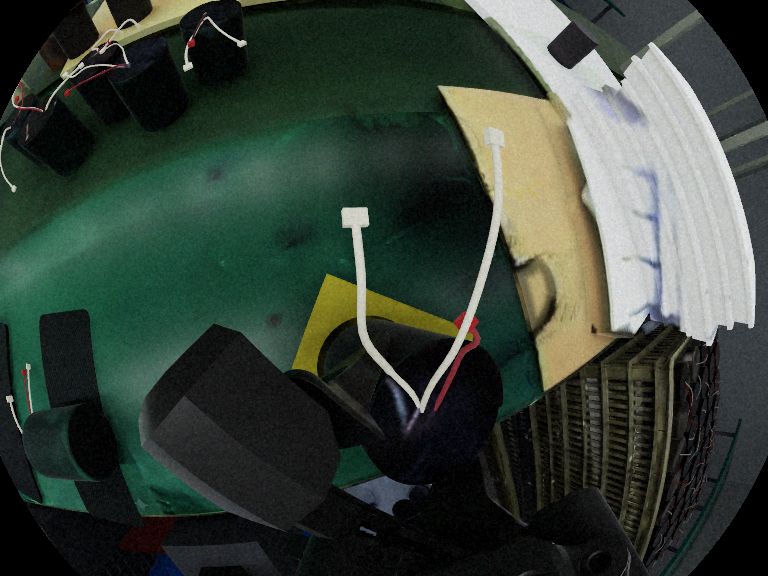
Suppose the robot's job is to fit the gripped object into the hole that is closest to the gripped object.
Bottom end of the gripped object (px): (372, 368)
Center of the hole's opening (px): (370, 367)
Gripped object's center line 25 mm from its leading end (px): (384, 377)
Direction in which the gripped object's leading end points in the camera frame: [-0.37, 0.02, 0.93]
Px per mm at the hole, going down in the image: 1.2
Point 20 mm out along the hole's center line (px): (375, 372)
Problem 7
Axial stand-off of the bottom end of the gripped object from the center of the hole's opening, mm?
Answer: Unclear when looking along the axis: about 0 to 14 mm. A look from the side would settle it.
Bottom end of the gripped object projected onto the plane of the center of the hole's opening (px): (370, 367)
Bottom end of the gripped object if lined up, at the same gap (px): (372, 369)
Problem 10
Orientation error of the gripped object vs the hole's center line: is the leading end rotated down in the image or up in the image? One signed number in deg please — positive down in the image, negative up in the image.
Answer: -5
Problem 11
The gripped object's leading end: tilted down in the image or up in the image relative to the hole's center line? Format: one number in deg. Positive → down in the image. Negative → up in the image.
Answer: -5
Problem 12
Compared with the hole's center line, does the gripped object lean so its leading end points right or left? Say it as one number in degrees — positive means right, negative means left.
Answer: -7
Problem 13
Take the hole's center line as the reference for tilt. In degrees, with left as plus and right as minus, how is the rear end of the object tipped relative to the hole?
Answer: -7°
